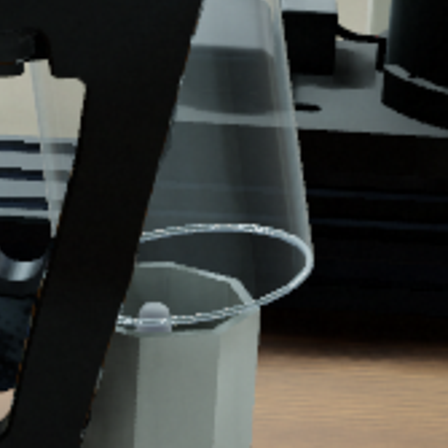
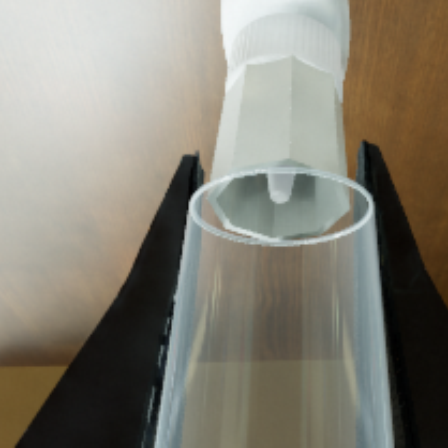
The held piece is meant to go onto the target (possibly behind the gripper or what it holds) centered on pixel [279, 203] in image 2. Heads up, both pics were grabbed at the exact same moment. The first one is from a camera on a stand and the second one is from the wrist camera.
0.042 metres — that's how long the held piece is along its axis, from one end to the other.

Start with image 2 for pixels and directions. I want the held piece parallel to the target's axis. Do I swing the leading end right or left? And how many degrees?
Right, 1°
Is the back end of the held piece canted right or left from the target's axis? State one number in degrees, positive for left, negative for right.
-1
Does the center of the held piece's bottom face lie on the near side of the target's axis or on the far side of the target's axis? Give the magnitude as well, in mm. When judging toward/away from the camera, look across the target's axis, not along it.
Near side, 3.6 mm
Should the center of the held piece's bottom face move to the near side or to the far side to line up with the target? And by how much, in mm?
Far side, 3.6 mm
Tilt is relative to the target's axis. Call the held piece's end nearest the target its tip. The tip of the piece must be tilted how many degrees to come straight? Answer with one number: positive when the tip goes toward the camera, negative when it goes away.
-10°
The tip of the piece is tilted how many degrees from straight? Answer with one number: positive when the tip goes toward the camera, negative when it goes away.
+10°
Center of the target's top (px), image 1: (155,298)
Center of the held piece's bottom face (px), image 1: (186,275)
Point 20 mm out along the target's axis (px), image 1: (164,142)
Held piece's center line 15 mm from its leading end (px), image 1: (171,159)
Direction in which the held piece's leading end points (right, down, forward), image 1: [0.12, 0.92, 0.37]
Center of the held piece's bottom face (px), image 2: (282,209)
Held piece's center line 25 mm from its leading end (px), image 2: (277,387)
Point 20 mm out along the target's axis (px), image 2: (274,322)
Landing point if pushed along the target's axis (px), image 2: (283,191)
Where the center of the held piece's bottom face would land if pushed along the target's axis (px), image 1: (185,302)
